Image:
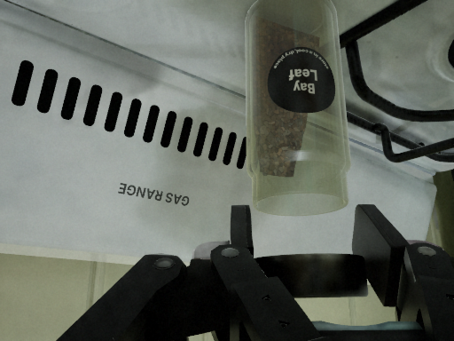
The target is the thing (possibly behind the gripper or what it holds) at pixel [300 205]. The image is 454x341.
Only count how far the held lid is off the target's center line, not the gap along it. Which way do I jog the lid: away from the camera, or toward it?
away
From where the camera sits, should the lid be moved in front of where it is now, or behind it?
behind
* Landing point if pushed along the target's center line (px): [301, 204]
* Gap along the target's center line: 21.3 mm
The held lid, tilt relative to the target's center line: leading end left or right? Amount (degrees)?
1 degree left
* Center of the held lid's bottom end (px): [304, 259]
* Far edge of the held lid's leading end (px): [304, 263]
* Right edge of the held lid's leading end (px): [363, 257]
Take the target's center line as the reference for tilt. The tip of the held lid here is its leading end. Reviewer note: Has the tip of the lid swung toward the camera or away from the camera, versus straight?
The tip has swung 2° toward the camera.
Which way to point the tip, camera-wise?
Away from the camera.
